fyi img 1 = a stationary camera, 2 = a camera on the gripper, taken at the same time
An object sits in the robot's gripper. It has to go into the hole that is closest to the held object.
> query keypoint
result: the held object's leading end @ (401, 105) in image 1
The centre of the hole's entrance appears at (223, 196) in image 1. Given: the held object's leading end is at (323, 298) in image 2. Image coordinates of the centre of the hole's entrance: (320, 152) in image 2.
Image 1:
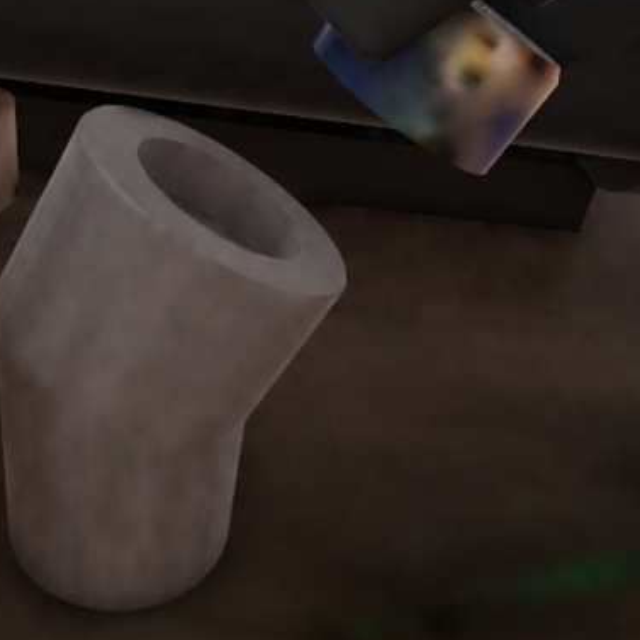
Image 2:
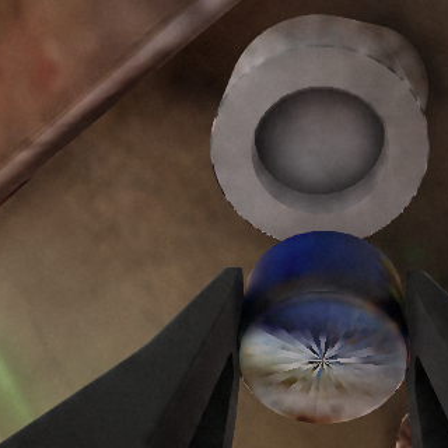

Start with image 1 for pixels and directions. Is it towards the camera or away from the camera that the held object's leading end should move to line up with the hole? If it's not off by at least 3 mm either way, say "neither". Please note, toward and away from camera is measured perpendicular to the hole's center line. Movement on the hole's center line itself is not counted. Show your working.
Image 1: leading end at (401, 105), hole at (223, 196)
Image 2: leading end at (323, 298), hole at (320, 152)
Let g be the gap along the axis, d the offset away from image 1's camera, and s the offset to the right in image 1
s ≈ 14.5 mm
In image 1 it looks 24.1 mm out along the axis: 0.94 g + 0.33 d - 0.02 s = 24.1
In image 2 it looks -0.8 mm across the axis (right is positive): 0.85 d + 0.53 s = -0.8
Solving: g = 29.5 mm, d = -10.0 mm
Answer: Away
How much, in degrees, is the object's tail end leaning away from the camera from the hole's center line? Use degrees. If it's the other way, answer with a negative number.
-2
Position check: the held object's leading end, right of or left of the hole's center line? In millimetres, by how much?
Right, 14.5 mm
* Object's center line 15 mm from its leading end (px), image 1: (471, 8)
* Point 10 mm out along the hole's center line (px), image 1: (255, 145)
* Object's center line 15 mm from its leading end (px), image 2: (323, 355)
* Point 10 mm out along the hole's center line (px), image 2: (321, 171)
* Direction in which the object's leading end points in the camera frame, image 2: [0.00, -0.36, 0.93]
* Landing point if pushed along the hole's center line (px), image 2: (320, 221)
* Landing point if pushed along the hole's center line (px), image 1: (287, 267)
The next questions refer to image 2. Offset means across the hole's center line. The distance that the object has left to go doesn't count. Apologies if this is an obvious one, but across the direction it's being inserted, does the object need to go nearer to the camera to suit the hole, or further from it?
nearer
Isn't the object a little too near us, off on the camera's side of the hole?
No
